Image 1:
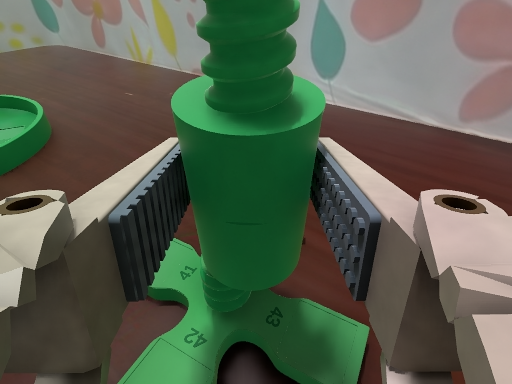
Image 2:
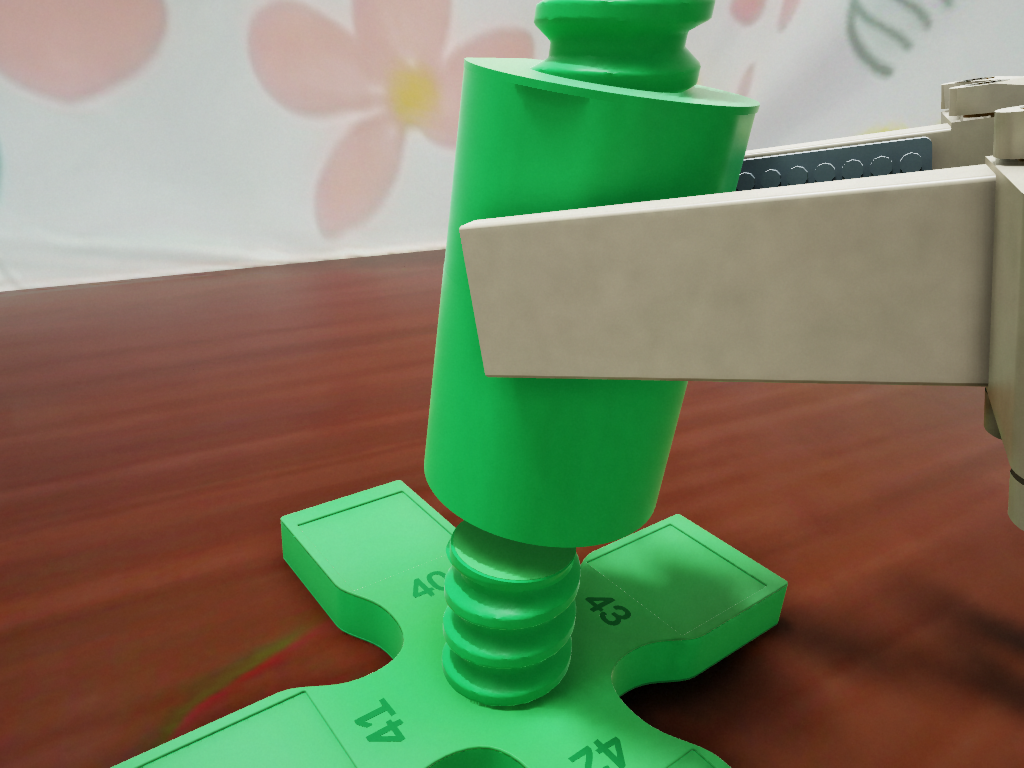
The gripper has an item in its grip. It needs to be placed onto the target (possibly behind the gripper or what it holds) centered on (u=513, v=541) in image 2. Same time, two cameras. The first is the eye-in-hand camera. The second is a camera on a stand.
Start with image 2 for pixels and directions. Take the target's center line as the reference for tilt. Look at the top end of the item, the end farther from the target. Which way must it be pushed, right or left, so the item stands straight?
Left

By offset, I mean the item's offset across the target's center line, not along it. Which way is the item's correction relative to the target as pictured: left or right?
Left

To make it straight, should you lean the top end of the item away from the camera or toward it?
away

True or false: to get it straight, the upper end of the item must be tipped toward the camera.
False

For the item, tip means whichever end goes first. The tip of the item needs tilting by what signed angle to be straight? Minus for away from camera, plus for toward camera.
+2°

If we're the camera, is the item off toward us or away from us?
away from us

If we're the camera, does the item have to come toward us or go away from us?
toward us

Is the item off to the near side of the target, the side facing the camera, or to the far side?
far
